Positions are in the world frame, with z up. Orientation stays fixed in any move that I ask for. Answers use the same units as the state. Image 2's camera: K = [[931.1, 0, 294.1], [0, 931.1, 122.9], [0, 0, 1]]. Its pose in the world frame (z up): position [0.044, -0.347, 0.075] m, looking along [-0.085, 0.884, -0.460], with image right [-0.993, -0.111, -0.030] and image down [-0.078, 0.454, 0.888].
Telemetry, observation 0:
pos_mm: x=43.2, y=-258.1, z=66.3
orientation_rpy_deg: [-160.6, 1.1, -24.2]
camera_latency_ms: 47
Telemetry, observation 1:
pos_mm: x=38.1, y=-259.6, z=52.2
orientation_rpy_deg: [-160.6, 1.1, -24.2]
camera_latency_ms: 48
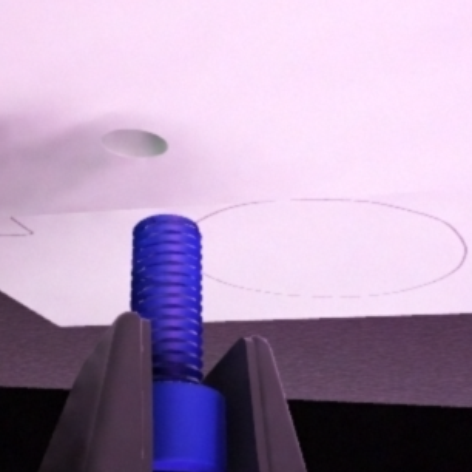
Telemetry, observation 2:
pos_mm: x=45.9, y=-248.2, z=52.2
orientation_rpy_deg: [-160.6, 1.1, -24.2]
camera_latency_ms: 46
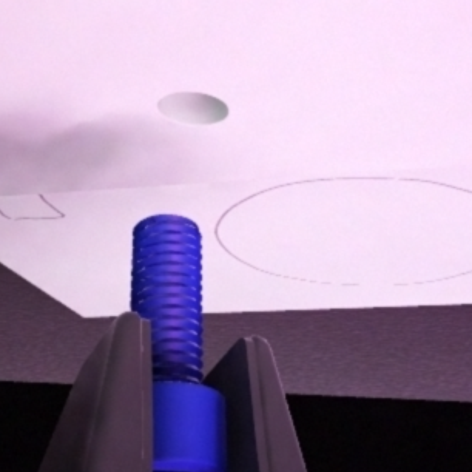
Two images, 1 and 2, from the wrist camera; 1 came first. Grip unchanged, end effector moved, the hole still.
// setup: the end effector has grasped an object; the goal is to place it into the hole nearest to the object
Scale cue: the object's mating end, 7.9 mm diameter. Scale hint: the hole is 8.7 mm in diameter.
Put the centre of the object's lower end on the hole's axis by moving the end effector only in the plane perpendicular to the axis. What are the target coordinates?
x=44.3, y=-246.0, z=52.2
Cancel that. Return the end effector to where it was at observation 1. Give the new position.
x=38.1, y=-259.6, z=52.2
